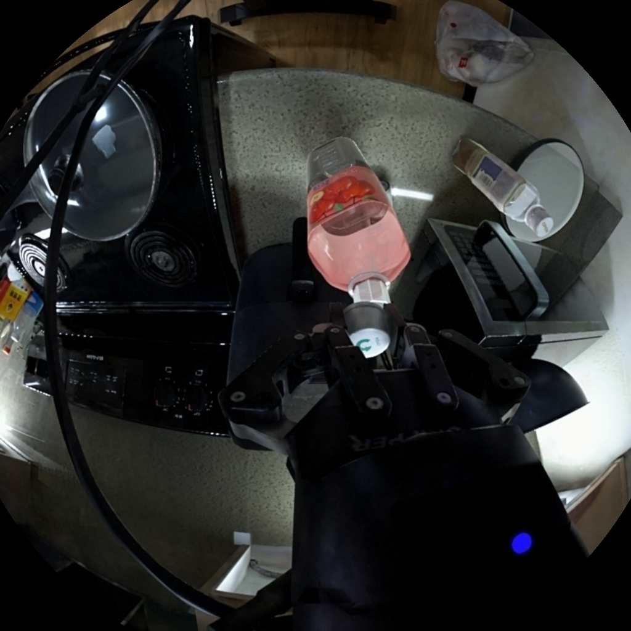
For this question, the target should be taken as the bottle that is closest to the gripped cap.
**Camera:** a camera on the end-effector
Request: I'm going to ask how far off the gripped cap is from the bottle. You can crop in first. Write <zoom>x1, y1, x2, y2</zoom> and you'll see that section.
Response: <zoom>290, 260, 410, 380</zoom>
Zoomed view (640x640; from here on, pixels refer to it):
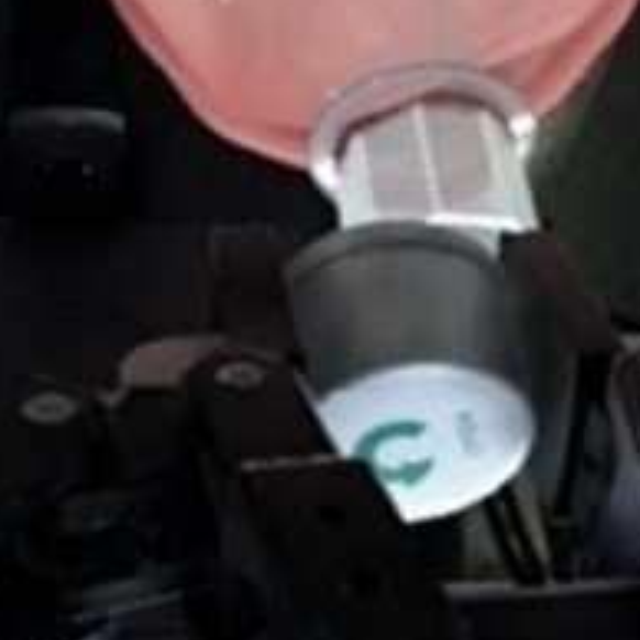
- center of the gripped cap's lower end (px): (386, 308)
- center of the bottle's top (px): (448, 275)
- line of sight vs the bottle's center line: 55°
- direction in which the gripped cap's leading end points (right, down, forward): [0.00, -0.71, 0.71]
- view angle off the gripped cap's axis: 47°
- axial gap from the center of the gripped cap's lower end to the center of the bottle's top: 0.0059 m
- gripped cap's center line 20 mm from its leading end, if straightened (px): (407, 444)
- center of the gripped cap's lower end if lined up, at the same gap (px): (455, 311)
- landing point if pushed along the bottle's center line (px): (380, 271)
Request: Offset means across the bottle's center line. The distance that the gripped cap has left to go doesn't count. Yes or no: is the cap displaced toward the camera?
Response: Yes
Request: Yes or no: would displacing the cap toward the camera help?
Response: No
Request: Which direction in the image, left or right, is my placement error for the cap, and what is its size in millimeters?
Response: Left, 8.6 mm
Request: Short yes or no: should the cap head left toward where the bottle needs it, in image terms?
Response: No
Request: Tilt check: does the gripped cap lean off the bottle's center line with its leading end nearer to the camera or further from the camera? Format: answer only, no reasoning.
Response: further
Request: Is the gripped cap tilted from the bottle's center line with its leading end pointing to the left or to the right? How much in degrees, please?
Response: left, 1°
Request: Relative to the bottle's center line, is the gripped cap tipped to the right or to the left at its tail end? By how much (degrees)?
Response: right, 1°
